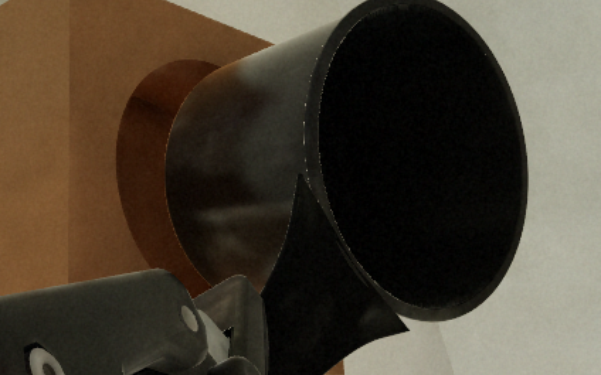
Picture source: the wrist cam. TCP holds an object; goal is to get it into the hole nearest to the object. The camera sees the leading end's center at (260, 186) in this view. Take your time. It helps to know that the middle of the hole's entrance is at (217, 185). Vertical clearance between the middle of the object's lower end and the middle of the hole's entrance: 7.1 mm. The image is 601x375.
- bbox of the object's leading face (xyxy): [160, 66, 346, 308]
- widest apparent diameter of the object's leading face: 243 px
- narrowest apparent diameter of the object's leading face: 183 px
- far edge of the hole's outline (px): (294, 163)
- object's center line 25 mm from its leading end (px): (322, 174)
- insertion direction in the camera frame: [-0.68, 0.19, 0.70]
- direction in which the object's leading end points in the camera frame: [-0.59, 0.09, 0.80]
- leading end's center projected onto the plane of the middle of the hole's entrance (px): (242, 191)
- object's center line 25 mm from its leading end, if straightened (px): (330, 166)

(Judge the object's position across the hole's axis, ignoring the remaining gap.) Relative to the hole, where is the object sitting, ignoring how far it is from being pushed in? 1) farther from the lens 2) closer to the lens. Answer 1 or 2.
1

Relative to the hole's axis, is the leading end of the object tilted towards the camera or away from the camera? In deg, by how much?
9° away

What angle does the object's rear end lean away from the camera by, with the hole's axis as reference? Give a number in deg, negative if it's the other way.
-9

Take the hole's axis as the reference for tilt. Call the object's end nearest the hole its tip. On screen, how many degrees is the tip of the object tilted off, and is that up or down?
4°, up

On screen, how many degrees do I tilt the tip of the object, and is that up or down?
4°, down

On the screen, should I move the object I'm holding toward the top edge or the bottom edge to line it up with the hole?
top
